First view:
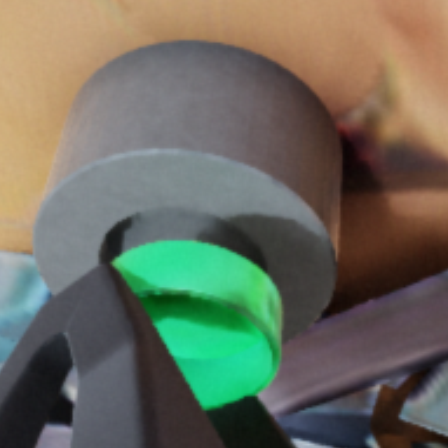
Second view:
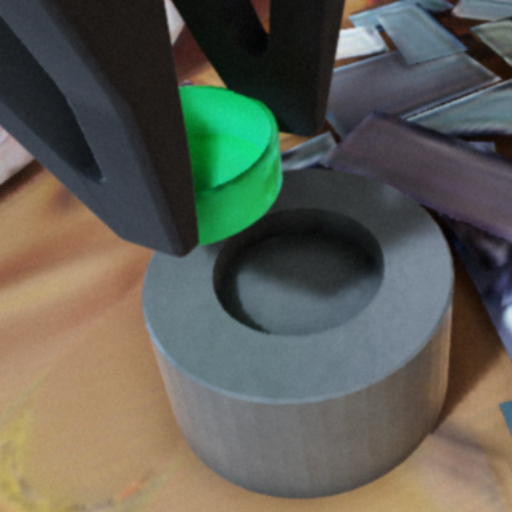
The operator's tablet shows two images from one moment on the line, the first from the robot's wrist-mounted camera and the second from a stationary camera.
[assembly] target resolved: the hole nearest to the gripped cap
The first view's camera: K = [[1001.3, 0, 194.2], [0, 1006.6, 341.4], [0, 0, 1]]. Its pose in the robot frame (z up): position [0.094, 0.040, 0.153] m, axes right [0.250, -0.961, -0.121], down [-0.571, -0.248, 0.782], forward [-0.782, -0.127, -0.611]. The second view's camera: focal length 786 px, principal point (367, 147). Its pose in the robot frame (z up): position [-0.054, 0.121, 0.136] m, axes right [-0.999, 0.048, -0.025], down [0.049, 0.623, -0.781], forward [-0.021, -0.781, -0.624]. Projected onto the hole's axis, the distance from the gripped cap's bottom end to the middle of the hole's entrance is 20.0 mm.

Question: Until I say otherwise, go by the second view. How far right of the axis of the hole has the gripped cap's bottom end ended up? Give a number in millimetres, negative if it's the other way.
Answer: -15.5
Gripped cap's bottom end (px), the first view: (190, 300)
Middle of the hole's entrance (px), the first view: (182, 269)
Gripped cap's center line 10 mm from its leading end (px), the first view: (182, 349)
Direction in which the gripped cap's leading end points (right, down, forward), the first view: [0.12, -0.78, 0.61]
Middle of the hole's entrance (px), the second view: (298, 266)
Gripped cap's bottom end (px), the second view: (194, 189)
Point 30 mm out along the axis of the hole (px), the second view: (283, 137)
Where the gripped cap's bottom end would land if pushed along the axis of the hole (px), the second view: (211, 271)
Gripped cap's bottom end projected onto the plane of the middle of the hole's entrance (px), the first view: (204, 211)
